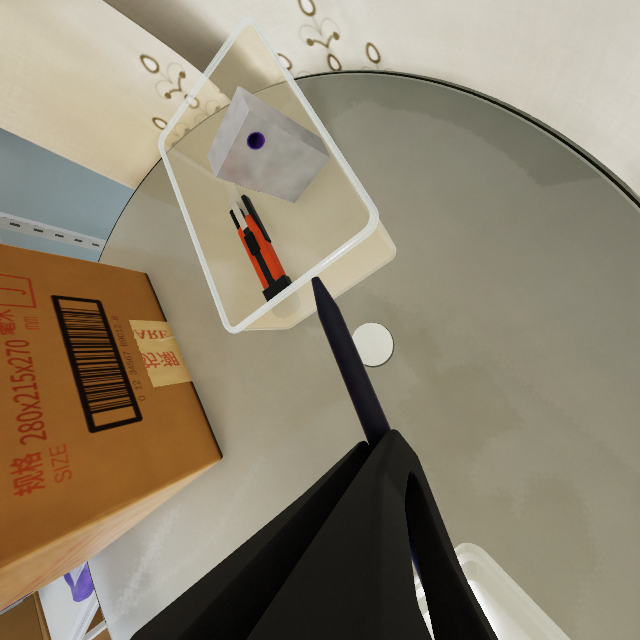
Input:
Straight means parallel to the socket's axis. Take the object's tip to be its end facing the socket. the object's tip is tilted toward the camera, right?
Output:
no

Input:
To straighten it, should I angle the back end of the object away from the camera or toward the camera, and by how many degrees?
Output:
Away from the camera, 5 degrees

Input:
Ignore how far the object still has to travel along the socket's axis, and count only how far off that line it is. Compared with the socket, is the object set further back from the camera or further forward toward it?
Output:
Further forward
